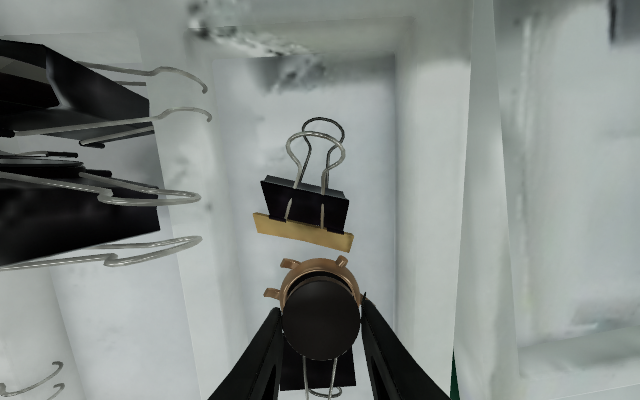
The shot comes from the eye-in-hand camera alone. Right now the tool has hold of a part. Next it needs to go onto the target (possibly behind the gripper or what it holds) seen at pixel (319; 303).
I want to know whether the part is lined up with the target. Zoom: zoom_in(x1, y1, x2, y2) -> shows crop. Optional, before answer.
zoom_in(280, 210, 420, 350)
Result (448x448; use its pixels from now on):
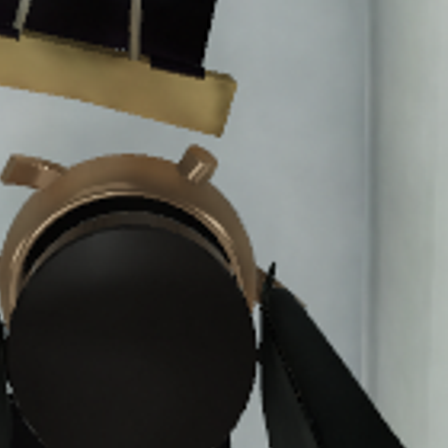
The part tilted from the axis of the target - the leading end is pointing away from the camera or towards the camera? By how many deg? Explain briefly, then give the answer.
Leading end at [131, 328]
10 mm back along its center line: [131, 366]
If it were straight, that would be at [132, 380]
The difference has a component of 13.3 px towards the camera
At about 6.83 px/mm, that's 13.3 / 6.83 = 1.9 mm
Its back end leans asin(1.9 / 10) = 11° that way, so its leading end points away from the camera
So: away, 11°
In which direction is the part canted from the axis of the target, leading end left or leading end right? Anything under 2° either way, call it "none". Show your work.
Leading end at [131, 328]
10 mm back along its center line: [131, 366]
If it were straight, that would be at [132, 380]
The difference has a component of 0.5 px left
At about 7.63 px/mm, that's 0.5 / 7.63 = 0.1 mm
Its back end leans asin(0.1 / 10) = 1° that way, so its leading end points right
So: none
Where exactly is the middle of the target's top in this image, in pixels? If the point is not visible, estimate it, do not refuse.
[127, 298]
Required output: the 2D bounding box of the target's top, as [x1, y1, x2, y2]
[2, 180, 254, 409]
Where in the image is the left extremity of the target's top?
[0, 299]
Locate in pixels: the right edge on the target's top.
[254, 297]
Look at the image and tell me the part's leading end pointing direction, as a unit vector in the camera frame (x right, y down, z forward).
[0.01, 0.04, 1.00]
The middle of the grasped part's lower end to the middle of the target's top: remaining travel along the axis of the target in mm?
6.5 mm
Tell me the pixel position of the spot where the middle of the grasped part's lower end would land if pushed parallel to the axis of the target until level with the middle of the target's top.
[131, 299]
